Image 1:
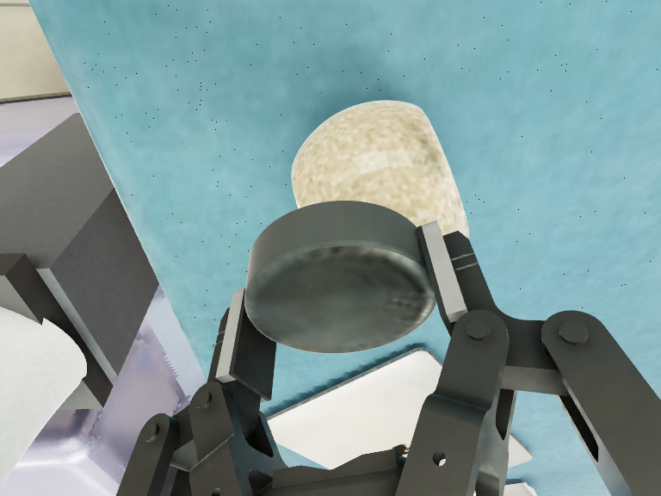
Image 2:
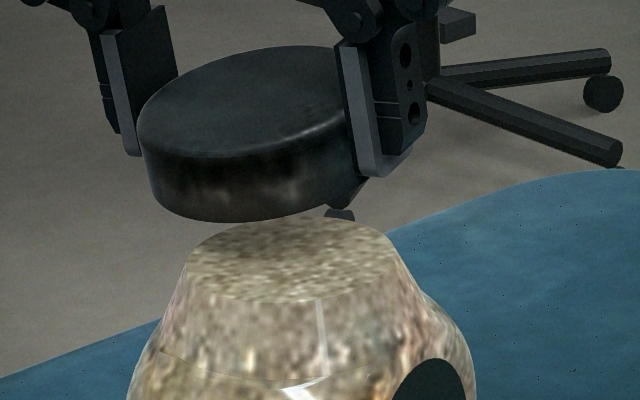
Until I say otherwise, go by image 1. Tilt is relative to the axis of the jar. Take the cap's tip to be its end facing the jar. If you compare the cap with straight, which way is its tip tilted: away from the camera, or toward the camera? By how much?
Toward the camera, 9.0 degrees

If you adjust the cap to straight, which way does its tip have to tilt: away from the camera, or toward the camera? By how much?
Away from the camera, 9.0 degrees

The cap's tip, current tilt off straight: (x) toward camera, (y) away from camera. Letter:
x

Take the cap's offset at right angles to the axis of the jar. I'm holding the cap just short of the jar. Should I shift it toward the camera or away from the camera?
I should shift it away from the camera.

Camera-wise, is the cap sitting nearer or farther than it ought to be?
nearer

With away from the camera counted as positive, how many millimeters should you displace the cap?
17 mm

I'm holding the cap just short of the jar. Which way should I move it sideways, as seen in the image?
Right.
